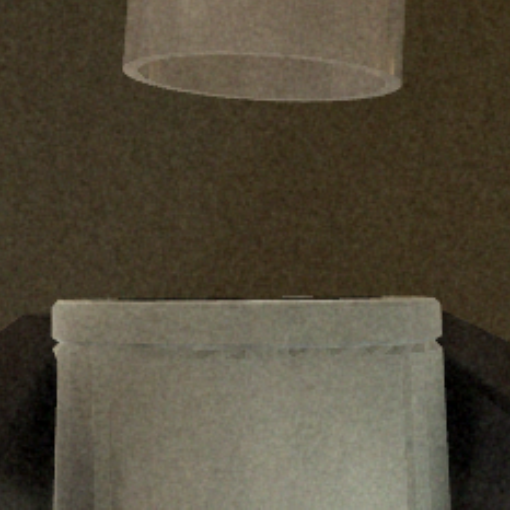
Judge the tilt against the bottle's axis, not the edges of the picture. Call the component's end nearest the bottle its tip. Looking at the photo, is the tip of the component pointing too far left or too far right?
It's pointing too far left.
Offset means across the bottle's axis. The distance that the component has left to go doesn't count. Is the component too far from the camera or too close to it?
Too close to the camera, by 2.9 mm.
